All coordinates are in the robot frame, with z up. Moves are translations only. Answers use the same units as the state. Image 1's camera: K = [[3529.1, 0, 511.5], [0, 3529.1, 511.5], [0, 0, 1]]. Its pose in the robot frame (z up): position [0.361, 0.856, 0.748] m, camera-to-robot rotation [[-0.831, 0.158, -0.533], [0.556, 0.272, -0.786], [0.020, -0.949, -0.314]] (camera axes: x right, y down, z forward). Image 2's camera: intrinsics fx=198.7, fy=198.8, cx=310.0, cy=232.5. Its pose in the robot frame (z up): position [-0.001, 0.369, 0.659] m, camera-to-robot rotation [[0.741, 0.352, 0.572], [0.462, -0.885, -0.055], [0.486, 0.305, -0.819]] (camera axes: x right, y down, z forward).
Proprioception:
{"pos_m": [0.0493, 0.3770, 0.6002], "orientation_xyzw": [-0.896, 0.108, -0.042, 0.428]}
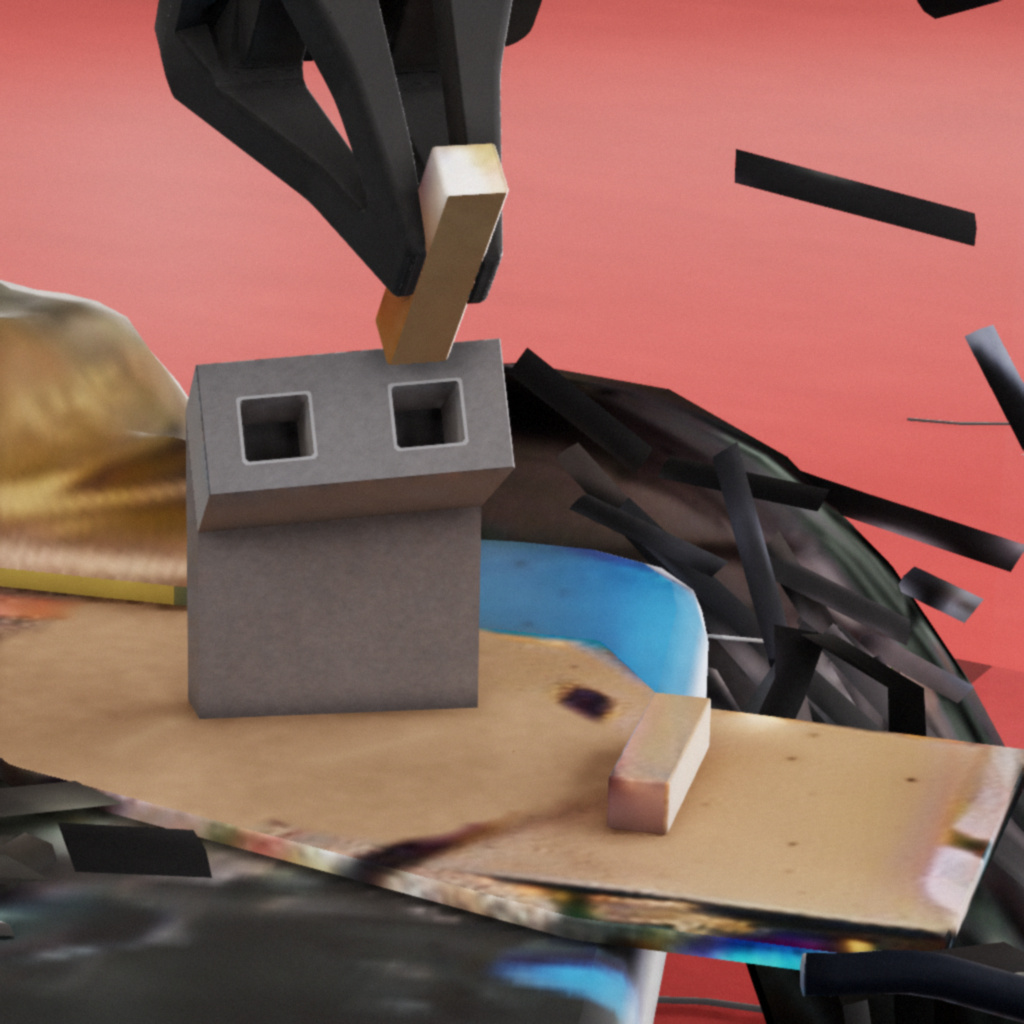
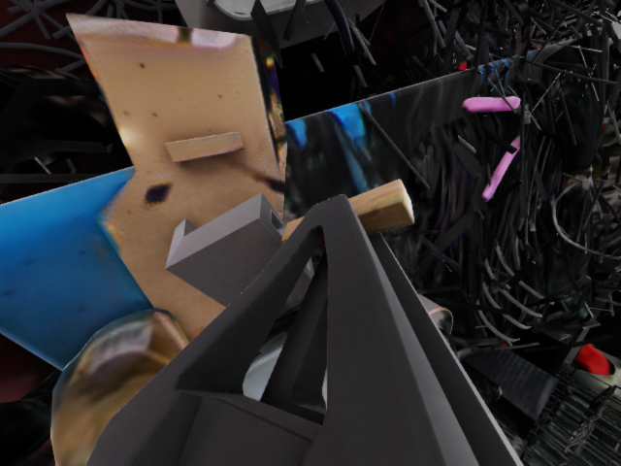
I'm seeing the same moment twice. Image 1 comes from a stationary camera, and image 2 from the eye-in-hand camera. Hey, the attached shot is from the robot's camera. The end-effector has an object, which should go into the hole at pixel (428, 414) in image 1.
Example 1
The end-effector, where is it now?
[0.0493, 0.3770, 0.6002]
